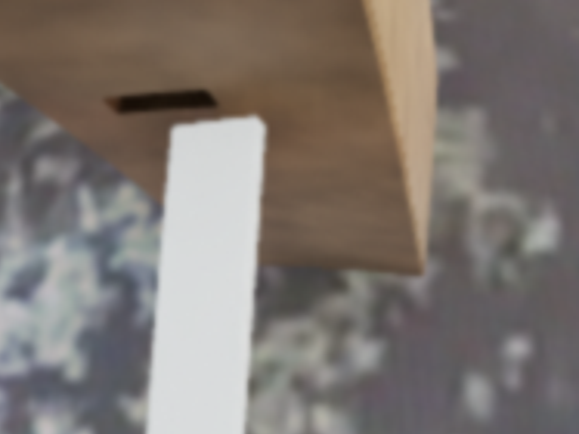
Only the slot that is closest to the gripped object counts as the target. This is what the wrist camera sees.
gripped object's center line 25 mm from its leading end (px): (197, 403)
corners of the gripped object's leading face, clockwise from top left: (171, 125), (258, 114), (266, 126), (180, 136)
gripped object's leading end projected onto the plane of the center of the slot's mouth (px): (221, 94)
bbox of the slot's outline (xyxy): [100, 89, 220, 114]

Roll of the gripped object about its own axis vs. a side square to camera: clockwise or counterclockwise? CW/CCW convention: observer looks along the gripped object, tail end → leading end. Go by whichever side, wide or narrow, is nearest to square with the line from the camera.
counterclockwise

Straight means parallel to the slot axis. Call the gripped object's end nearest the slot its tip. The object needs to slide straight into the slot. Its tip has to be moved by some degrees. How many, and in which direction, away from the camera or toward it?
8 degrees, toward the camera.

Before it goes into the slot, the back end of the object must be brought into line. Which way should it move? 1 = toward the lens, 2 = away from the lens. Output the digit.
2
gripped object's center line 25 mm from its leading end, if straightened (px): (195, 409)
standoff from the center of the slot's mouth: 3 mm

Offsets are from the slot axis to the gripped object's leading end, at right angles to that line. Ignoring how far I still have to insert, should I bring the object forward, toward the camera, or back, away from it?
I should bring it back.

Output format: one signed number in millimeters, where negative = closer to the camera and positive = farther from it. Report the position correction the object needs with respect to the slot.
3
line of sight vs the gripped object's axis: 59 degrees

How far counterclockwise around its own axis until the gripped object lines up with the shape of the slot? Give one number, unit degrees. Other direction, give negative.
-6
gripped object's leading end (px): (218, 125)
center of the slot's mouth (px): (160, 101)
